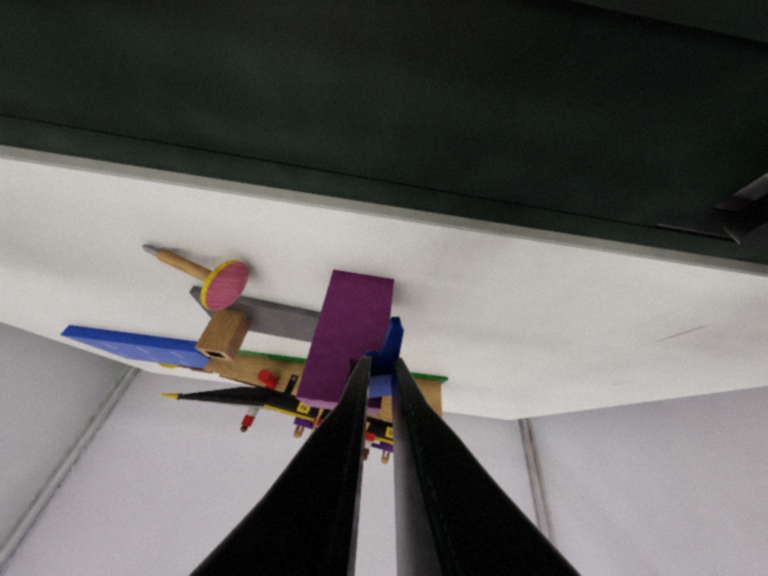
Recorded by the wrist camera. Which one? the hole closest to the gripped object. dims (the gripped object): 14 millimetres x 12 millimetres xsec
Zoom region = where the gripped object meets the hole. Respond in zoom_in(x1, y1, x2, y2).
zoom_in(330, 310, 460, 440)
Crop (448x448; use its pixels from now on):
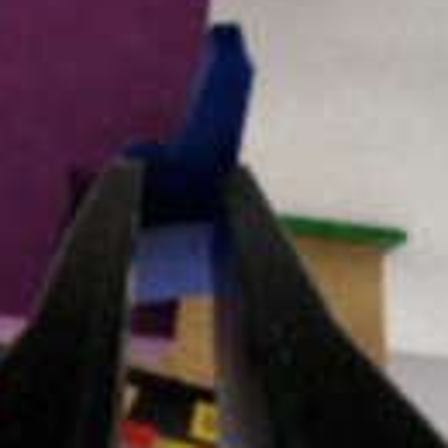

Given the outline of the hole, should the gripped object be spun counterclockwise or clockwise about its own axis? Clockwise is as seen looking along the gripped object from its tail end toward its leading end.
clockwise

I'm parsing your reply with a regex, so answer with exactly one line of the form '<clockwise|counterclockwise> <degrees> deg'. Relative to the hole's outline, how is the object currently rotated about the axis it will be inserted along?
counterclockwise 13 deg

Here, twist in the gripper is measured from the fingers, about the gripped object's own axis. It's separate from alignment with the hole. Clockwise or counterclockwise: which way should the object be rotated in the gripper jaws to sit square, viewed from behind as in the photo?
Clockwise

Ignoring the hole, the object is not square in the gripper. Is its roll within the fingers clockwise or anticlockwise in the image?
Anticlockwise

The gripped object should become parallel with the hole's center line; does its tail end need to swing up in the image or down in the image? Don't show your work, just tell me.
down

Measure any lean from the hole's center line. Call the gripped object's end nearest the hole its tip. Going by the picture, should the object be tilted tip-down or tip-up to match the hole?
tip-up

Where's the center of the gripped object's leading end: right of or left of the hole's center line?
right

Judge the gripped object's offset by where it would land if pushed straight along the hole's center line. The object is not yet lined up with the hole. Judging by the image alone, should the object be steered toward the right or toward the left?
Toward the left

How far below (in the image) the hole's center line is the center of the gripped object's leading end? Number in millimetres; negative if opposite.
+8.3

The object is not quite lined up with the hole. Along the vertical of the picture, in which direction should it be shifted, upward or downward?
Upward

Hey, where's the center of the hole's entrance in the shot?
(110, 217)

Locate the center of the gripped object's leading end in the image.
(172, 258)

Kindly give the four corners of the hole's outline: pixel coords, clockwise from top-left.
(70, 168), (163, 182), (152, 269), (53, 255)

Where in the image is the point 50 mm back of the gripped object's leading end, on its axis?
(185, 83)

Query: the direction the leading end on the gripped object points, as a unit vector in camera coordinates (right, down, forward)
[-0.04, 0.69, 0.73]

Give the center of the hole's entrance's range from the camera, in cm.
14.4 cm

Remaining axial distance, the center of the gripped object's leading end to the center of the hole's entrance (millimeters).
Unclear from nearly end-on: about 2 to 17 mm. A look from the side would help.

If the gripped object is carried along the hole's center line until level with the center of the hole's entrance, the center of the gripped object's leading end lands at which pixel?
(165, 271)

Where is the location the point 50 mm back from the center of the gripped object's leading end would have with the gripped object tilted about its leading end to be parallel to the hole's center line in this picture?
(223, 161)
